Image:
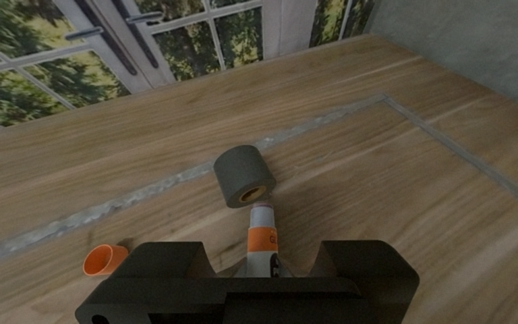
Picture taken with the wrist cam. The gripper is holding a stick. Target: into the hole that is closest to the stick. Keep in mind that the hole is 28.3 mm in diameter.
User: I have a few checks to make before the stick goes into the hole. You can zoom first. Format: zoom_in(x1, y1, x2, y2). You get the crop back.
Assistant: zoom_in(190, 140, 330, 280)
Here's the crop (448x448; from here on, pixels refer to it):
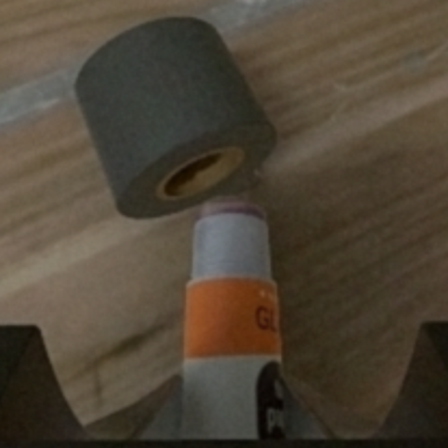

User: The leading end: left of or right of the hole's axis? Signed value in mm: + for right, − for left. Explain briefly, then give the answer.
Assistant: Leading end at (230, 210), hole at (201, 174)
Gap along the axis ≈ 16.2 mm
Pushed straight in, it lands at (210, 169)
Its miss has a component of 10.2 px right
Scale that way ≈ 2.86 px/mm
Offset = 10.2 / 2.86 = 3.6 mm
=> 3.6

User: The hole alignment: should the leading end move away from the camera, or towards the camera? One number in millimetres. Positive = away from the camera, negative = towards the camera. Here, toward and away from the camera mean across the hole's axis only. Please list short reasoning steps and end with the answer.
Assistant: Leading end at (230, 210), hole at (201, 174)
Gap along the axis ≈ 16.2 mm
Pushed straight in, it lands at (210, 169)
Its miss has a component of 0.3 px towards the camera
Scale that way ≈ 0.98 px/mm
Offset = 0.3 / 0.98 = 0.3 mm
=> 0.3

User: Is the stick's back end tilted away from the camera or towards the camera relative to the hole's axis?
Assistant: Towards

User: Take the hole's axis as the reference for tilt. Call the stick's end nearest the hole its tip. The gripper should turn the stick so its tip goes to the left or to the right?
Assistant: So the tip goes to the left.

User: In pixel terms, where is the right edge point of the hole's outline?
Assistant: (237, 156)

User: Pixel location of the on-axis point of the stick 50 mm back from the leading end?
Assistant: (232, 383)

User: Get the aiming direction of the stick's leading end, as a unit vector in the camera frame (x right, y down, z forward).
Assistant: [0.00, -0.79, 0.61]

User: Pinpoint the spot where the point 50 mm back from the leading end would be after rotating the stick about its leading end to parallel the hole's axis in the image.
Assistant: (306, 365)
